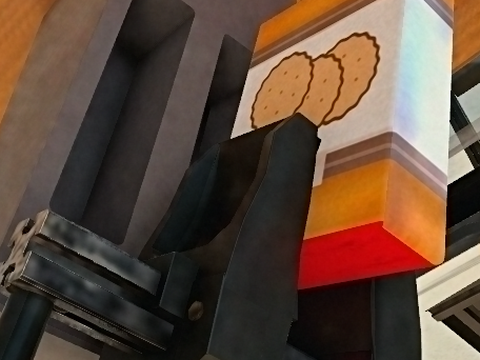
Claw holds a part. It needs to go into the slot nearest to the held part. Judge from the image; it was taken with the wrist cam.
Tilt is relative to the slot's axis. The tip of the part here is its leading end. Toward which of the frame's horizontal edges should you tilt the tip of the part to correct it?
Toward the bottom edge
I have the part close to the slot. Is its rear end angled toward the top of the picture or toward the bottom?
Bottom
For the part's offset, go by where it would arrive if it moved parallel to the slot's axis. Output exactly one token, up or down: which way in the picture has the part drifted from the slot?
down
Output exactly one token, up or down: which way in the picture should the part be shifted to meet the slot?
up
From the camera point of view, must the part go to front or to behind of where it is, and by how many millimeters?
To front, 2 mm
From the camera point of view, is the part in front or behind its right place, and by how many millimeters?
Behind, 2 mm
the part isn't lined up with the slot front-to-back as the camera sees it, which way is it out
back, away from the camera
